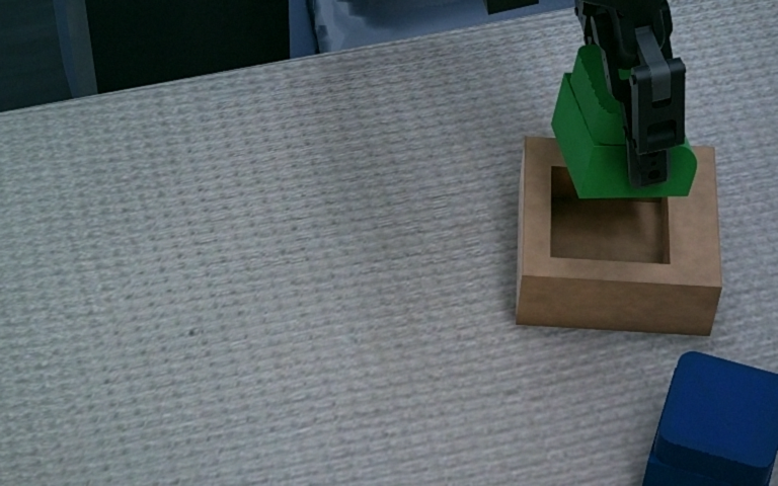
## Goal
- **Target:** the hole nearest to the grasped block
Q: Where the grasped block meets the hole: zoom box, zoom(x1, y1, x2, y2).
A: zoom(430, 40, 730, 340)
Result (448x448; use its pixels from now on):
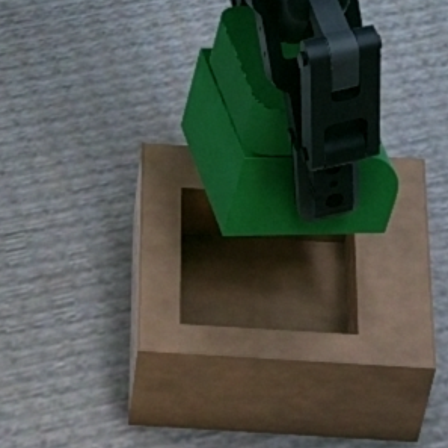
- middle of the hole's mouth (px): [268, 259]
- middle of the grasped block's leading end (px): [281, 178]
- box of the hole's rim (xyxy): [179, 187, 358, 334]
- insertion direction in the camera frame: [-0.02, 0.62, 0.79]
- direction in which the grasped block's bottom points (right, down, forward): [-0.14, 0.73, 0.66]
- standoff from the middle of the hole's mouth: 36 mm
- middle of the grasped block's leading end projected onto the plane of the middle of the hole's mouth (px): [270, 239]
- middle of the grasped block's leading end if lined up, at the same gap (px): [278, 198]
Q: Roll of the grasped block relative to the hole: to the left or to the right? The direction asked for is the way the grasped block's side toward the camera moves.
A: right
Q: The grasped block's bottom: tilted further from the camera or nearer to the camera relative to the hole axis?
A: nearer
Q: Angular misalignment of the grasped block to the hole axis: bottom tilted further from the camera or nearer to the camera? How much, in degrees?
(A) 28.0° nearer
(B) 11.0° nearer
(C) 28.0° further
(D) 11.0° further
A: B
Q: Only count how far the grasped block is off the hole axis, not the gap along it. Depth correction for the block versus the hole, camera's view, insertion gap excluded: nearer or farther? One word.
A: nearer
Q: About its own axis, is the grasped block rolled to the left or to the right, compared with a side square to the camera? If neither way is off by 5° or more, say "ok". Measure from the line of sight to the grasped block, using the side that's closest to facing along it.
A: right
